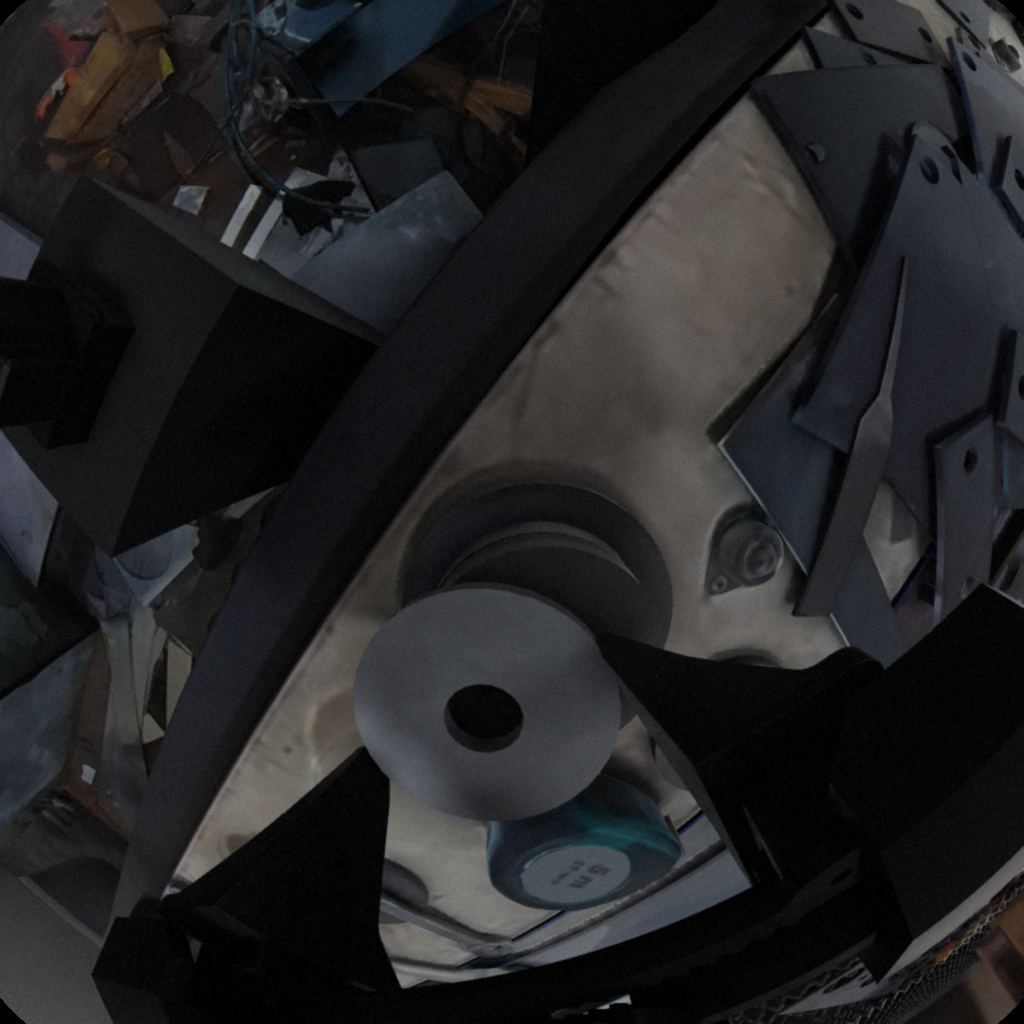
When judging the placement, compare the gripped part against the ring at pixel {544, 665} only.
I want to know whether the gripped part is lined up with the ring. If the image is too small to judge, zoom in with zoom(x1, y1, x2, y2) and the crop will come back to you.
zoom(220, 360, 760, 900)
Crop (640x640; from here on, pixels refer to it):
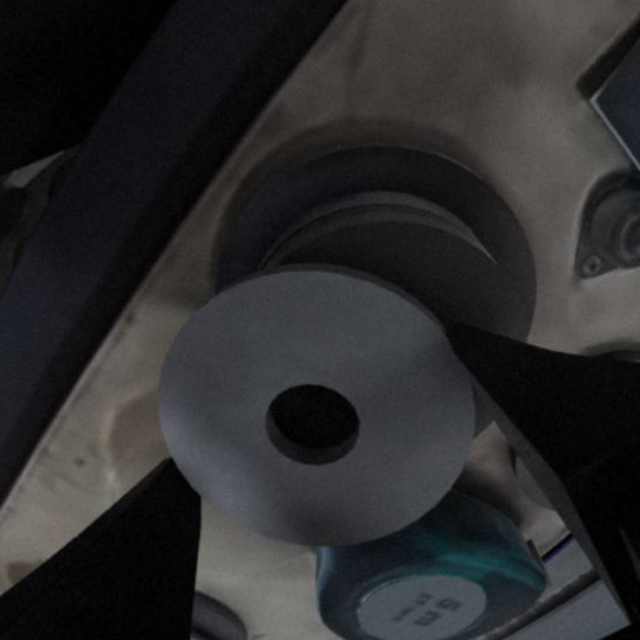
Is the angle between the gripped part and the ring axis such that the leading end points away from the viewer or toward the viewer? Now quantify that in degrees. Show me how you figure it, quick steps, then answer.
Leading end at (315, 411)
10 mm back along its center line: (311, 431)
If it were straight, that would be at (314, 436)
The difference has a component of 4.8 px toward the viewer
At about 3.43 px/mm, that's 4.8 / 3.43 = 1.4 mm
Its rear end leans asin(1.4 / 10) = 8° that way, so its leading end points away from the viewer
So: 8 degrees away
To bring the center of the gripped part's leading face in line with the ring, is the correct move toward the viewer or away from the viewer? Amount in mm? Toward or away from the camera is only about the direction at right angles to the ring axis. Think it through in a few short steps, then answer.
Leading end at (315, 411), ring at (384, 361)
Gap along the axis ≈ 10.3 mm
Pushed straight on, it lands at (316, 388)
Its miss has a component of 22.7 px away from the viewer
Scale that way ≈ 3.3 px/mm
Offset = 22.7 / 3.3 = 6.9 mm
So: 6.9 mm toward
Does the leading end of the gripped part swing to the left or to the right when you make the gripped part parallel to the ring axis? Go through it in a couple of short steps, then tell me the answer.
Leading end at (315, 411)
10 mm back along its center line: (311, 431)
If it were straight, that would be at (314, 436)
The difference has a component of 3.2 px to the left
At about 4.45 px/mm, that's 3.2 / 4.45 = 0.7 mm
Its rear end leans asin(0.7 / 10) = 4° that way, so its leading end points to the right
So: left
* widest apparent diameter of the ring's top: 290 px
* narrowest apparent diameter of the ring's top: 248 px
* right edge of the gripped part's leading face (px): (470, 404)
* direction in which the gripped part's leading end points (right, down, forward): [0.05, -0.08, 1.00]
